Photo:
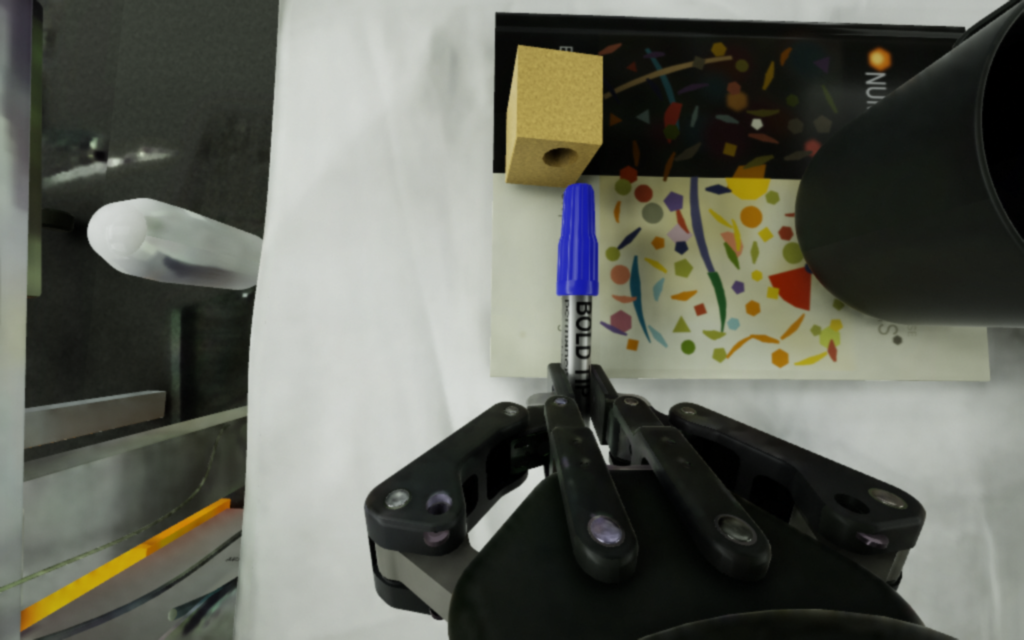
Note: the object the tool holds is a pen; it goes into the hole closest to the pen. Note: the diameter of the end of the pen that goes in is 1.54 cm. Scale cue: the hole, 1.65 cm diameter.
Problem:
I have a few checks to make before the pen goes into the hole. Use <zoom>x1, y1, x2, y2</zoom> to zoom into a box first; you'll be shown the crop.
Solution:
<zoom>450, 110, 640, 300</zoom>
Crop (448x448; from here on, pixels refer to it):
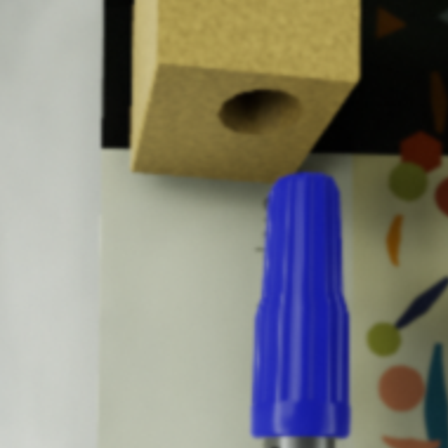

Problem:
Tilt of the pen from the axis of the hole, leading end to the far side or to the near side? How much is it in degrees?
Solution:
near side, 5 deg

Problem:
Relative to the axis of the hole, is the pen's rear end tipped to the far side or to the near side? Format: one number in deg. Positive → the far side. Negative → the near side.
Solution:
+5

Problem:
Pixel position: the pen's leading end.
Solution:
(304, 183)

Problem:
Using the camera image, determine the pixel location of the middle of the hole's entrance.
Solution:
(260, 113)

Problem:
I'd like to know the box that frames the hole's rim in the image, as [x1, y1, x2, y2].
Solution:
[217, 88, 303, 134]

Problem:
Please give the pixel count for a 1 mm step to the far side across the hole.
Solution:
2.7

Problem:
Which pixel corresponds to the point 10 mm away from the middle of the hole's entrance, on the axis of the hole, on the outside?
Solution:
(259, 161)

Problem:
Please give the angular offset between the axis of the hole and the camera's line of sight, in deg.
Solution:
61 deg

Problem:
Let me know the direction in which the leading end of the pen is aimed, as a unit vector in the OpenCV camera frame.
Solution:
[0.01, -1.00, -0.03]

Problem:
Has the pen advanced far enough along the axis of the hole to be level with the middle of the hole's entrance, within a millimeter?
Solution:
no

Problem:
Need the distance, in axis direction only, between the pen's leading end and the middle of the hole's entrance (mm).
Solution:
15.1 mm

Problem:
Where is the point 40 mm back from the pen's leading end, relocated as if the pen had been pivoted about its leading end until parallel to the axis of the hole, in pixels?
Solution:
(302, 384)

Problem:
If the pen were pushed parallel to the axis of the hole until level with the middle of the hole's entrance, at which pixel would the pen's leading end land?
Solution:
(304, 108)
